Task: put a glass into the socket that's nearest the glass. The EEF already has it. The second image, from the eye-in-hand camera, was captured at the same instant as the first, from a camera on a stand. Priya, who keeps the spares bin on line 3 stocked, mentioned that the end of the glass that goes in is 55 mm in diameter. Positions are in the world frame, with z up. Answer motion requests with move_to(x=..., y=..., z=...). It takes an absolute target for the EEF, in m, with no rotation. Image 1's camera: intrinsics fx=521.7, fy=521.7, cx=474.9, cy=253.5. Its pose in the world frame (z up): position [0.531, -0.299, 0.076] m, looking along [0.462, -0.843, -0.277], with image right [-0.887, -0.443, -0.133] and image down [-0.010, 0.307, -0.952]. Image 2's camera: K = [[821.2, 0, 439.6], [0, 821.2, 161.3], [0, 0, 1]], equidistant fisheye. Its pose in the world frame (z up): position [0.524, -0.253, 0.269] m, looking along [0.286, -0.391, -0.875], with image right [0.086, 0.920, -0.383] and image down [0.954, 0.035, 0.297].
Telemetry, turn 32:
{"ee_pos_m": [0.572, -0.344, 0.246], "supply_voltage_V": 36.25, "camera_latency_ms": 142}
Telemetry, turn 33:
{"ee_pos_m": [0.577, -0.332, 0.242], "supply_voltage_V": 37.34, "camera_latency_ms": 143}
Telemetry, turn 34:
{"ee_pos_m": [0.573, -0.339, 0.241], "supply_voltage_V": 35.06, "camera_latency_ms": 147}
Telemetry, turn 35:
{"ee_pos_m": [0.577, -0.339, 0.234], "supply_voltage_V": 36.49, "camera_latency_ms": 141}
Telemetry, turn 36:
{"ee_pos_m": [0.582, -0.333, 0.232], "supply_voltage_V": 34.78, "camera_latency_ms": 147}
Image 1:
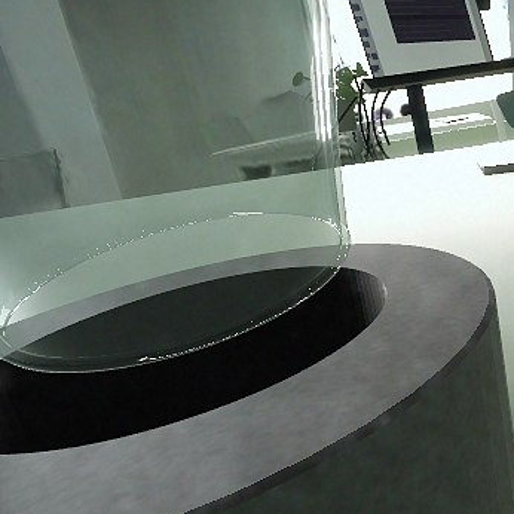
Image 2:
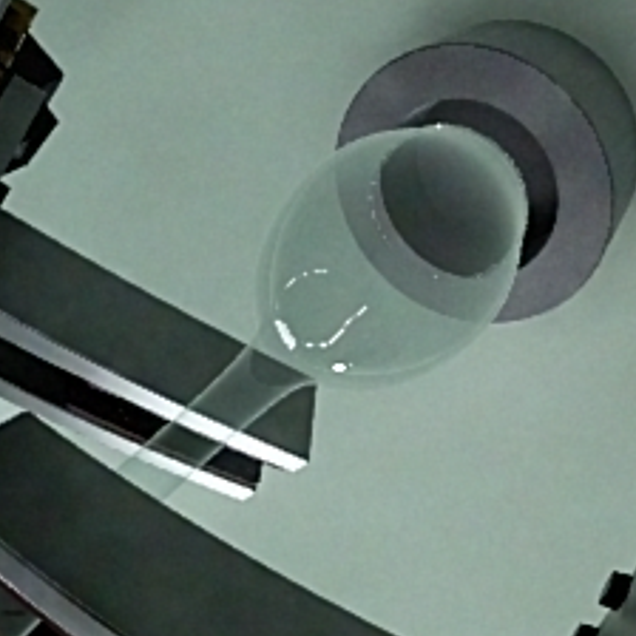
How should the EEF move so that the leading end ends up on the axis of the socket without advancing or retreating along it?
move_to(x=0.580, y=-0.330, z=0.232)
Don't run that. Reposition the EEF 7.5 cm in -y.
move_to(x=0.582, y=-0.408, z=0.232)
